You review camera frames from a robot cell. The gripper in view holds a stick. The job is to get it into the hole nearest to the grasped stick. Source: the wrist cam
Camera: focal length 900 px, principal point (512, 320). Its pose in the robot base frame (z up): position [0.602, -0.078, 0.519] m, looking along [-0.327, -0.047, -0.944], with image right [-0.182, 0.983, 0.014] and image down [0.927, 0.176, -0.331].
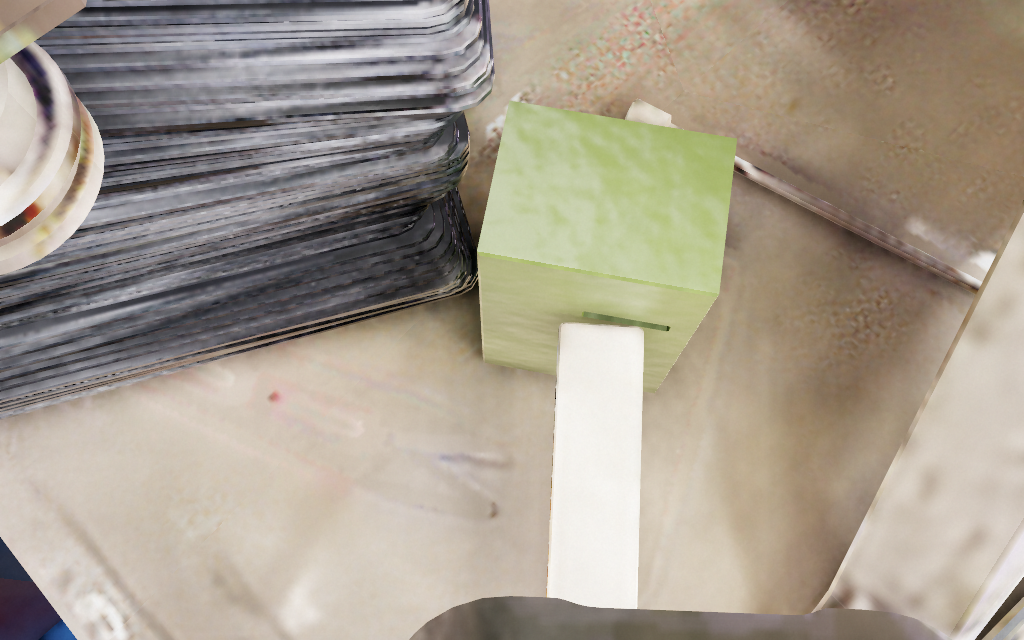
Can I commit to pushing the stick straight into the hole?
Not yet. Swing the stick's tail end 7° to the left and 8° toward the viewer, pivoting on its leading end. Roll it 3° anticlockwise, as seen from its tail end. Move the stick 4.9 mm to the right. Then push it straight in.

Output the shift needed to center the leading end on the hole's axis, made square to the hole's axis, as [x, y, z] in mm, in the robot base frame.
[0.0, 4.9, 0.2]

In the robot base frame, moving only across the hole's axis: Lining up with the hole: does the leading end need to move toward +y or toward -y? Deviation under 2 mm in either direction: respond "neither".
+y
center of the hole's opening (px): (625, 321)
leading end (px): (601, 325)
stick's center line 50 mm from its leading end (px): (592, 570)
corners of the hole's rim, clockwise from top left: (582, 310), (671, 326), (668, 331), (581, 316)
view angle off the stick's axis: 79°
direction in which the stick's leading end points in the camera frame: [0.05, -0.98, 0.20]
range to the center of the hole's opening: 19.1 cm
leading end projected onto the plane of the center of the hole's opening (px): (602, 317)
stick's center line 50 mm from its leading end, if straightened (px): (562, 566)
